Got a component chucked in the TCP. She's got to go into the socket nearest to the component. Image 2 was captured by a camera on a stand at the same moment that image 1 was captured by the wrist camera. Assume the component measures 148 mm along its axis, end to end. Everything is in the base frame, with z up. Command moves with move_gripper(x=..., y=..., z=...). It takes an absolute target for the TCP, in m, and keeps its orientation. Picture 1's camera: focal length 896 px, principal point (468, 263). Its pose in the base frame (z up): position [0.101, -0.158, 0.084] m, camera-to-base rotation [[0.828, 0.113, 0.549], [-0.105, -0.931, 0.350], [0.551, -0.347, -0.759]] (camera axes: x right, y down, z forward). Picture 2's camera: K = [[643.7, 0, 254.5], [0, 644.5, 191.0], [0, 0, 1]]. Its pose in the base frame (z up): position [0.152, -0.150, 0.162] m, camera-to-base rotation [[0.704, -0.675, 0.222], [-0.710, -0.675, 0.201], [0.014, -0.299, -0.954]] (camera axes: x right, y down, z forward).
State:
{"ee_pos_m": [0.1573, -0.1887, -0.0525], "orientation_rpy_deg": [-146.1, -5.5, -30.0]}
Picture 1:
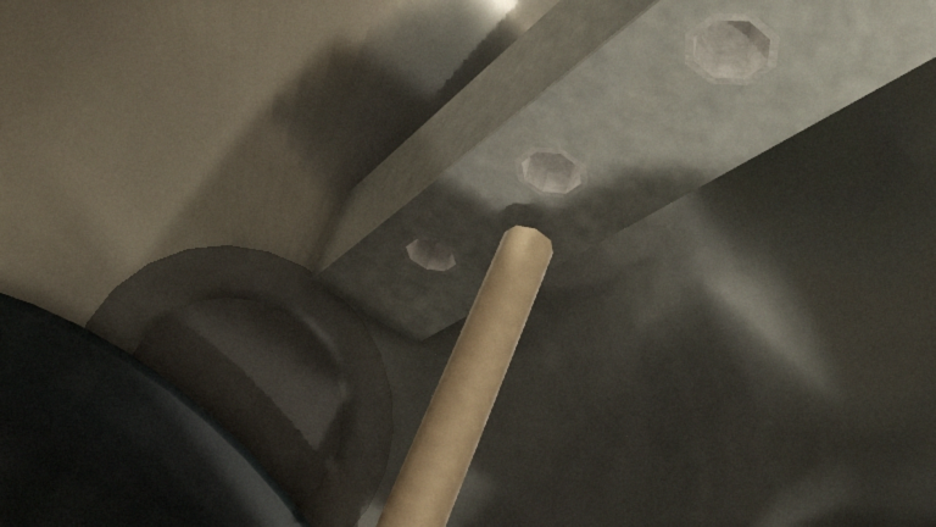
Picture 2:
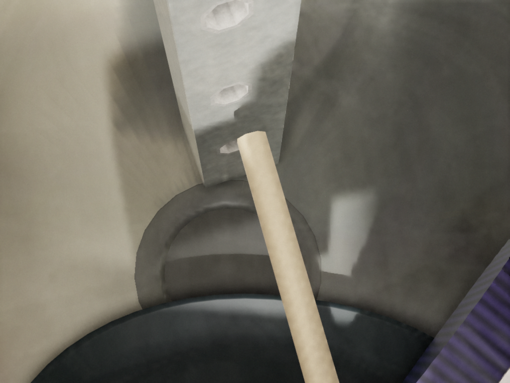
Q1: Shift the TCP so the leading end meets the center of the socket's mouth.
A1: move_gripper(x=0.1625, y=-0.1736, z=-0.0481)
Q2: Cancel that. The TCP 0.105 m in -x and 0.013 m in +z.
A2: move_gripper(x=0.0523, y=-0.1887, z=-0.0395)
